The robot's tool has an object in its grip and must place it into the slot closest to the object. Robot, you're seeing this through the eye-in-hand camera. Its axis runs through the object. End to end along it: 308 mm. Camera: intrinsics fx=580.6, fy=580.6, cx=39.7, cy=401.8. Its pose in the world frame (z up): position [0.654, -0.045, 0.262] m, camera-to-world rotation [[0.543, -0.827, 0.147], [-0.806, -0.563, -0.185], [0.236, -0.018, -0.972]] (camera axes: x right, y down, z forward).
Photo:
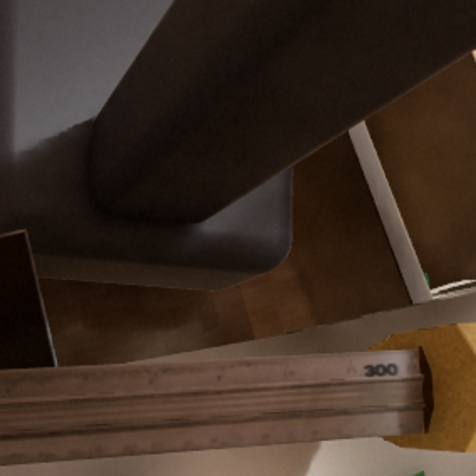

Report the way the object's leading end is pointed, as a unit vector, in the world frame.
[0.61, -0.79, 0.07]

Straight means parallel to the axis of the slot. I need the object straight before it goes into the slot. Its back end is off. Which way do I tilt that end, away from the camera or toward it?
Toward the camera.

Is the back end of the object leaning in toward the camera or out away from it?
away

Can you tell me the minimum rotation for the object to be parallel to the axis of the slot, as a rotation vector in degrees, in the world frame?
[3, 2, 0]

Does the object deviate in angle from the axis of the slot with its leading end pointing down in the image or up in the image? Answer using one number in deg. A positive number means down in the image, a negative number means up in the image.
1

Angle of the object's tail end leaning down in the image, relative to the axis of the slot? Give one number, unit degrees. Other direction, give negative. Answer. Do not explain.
-1

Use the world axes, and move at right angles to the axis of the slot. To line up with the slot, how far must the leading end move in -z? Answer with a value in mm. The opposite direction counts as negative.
0.4

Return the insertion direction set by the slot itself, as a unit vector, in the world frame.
[0.62, -0.79, 0.00]

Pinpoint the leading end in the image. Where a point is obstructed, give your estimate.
(421, 391)

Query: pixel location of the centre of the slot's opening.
(427, 389)

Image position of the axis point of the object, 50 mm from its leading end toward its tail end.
(300, 398)

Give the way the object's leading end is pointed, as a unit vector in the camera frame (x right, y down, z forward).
[0.98, -0.06, 0.17]

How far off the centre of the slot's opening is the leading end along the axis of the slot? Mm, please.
3.3 mm

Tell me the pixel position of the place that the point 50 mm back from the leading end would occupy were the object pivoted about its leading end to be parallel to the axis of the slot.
(306, 399)

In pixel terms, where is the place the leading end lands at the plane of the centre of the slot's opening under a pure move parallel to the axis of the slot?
(428, 390)

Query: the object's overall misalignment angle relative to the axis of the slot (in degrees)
4°
